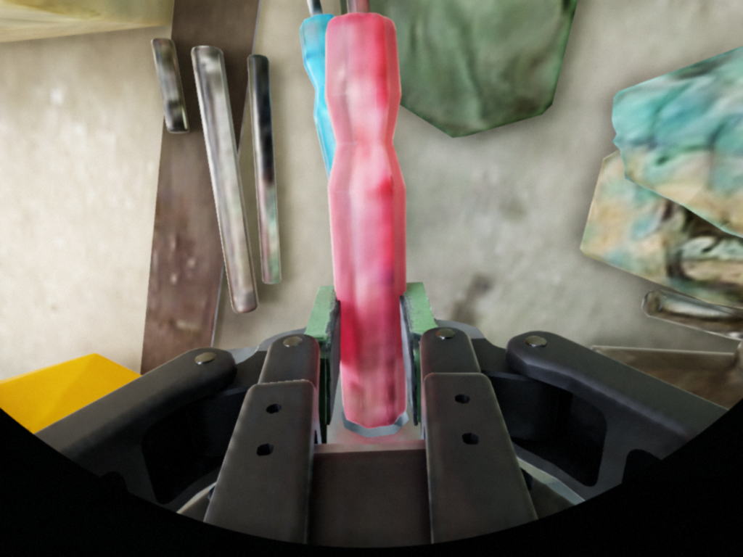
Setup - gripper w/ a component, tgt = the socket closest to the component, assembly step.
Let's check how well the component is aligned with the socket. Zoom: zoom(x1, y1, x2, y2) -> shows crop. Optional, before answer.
zoom(170, 170, 550, 550)
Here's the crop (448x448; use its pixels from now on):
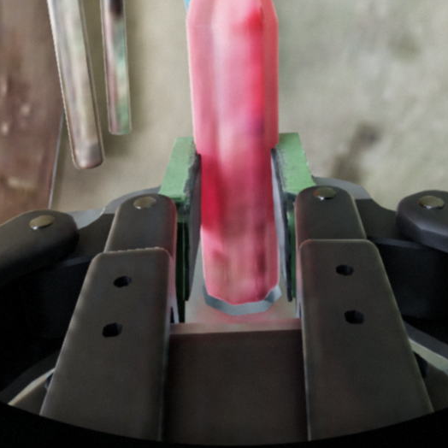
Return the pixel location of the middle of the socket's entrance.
[241, 289]
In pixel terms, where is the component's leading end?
[241, 284]
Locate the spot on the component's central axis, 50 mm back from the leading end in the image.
[234, 133]
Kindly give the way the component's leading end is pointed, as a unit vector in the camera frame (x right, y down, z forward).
[0.04, 0.94, 0.33]
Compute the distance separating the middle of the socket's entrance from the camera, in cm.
15.6 cm
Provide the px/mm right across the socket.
3.2
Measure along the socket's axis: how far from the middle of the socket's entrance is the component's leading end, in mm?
3 mm
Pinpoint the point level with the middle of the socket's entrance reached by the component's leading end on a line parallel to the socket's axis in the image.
[241, 292]
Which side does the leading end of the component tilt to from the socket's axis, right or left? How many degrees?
right, 1.2°
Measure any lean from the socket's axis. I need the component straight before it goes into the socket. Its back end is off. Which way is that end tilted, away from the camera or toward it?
Toward the camera.
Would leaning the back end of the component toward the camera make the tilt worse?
Yes
